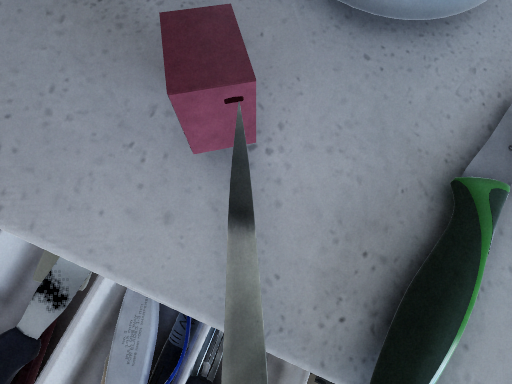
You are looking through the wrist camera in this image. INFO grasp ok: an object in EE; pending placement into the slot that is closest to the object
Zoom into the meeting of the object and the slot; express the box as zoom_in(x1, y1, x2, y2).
zoom_in(140, 30, 340, 230)
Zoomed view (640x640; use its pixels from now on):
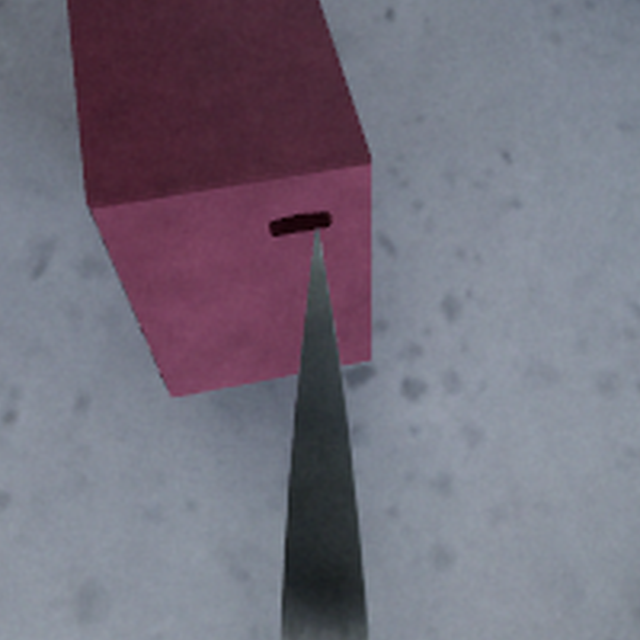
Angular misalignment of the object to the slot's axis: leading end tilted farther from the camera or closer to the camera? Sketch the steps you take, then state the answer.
If it were straight, the object would be seen about 44° from end-on
It's seen about 52° from end-on
Its tail end leans 52 - 44 = 8° farther from the camera, so its leading end points closer to the camera
=> Closer
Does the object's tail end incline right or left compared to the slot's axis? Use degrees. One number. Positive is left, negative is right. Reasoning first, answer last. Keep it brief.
Leading end at (317, 229)
20 mm back along its center line: (321, 477)
If it were straight, that would be at (377, 452)
The difference has a component of 62.5 px left
At about 15.03 px/mm, that's 62.5 / 15.03 = 4.2 mm
Its tail end leans asin(4.2 / 20) = 12° that way, so its leading end points right
=> 12
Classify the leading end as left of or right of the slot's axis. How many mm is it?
1.2 mm right
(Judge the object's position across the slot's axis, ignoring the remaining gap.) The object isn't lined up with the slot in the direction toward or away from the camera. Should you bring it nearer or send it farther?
Farther
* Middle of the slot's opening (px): (300, 223)
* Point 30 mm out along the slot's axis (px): (383, 544)
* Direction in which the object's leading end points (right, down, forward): [-0.03, -0.96, 0.28]
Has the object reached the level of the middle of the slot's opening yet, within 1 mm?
No
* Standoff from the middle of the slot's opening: 5.3 mm
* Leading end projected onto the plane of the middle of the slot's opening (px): (304, 181)
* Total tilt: 14 degrees
